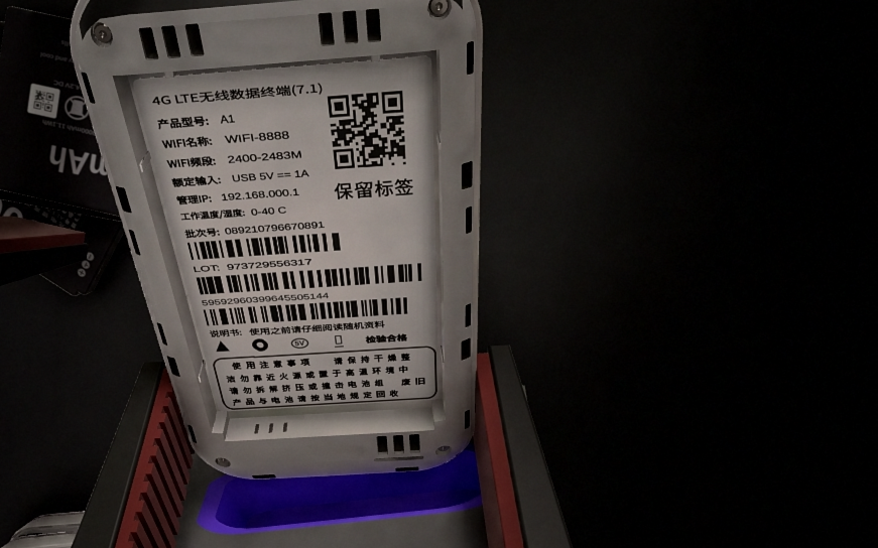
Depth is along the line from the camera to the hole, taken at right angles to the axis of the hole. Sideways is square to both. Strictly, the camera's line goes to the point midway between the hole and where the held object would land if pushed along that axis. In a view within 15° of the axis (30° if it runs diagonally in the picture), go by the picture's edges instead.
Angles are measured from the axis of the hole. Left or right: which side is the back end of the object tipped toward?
Right
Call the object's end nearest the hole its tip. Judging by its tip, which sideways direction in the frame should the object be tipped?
Right
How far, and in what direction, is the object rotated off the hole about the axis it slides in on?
3 degrees counterclockwise
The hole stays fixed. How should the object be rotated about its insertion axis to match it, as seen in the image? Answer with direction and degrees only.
clockwise 3 degrees
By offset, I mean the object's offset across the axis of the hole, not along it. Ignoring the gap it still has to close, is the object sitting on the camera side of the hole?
No
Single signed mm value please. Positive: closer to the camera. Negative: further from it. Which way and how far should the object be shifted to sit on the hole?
5.0
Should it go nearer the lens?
Yes
